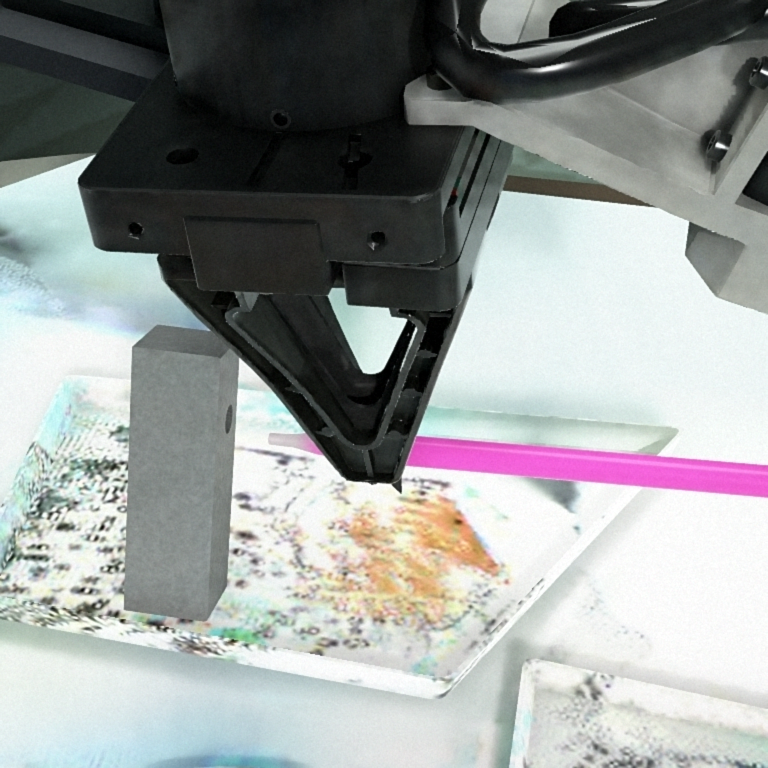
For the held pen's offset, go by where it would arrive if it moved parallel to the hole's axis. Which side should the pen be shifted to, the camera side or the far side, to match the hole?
The camera side, 2.8 mm.
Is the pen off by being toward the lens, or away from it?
Away from the lens, 2.8 mm.
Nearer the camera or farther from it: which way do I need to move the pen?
Nearer the camera.
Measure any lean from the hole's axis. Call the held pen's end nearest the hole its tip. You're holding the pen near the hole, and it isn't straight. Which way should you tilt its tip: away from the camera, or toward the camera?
toward
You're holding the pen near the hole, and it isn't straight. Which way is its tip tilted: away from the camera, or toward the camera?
away
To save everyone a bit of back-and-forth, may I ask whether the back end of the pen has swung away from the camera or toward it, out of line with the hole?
Toward
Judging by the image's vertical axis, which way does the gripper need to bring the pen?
Up
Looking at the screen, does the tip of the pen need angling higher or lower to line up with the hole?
Higher
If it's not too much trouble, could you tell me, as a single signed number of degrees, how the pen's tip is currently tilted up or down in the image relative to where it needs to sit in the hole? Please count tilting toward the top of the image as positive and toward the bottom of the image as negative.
-2°
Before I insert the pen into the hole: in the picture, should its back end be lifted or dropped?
Dropped
